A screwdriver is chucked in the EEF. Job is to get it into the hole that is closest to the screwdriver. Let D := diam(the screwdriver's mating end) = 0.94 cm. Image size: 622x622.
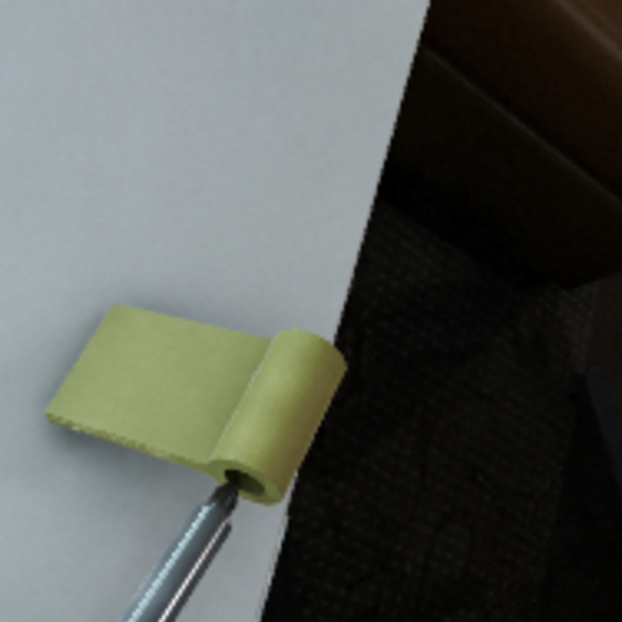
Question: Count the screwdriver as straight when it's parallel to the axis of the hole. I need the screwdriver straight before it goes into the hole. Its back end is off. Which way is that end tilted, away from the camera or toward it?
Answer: Toward the camera.
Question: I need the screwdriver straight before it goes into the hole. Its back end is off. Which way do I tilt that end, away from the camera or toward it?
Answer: Away from the camera.
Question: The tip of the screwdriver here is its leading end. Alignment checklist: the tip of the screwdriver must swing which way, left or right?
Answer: left
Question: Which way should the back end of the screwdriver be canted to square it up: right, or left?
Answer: It should be canted right.
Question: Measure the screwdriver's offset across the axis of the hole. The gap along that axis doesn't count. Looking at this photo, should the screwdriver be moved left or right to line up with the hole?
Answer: It should be moved right.
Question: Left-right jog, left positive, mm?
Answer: -1.6 mm
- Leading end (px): [237, 479]
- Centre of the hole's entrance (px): [244, 482]
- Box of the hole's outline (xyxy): [223, 469, 265, 495]
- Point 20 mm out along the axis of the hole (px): [204, 561]
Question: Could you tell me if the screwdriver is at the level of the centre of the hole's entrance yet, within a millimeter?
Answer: Yes
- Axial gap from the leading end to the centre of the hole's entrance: 0.2 mm
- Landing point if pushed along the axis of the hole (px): [238, 478]
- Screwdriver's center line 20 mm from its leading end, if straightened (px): [197, 558]
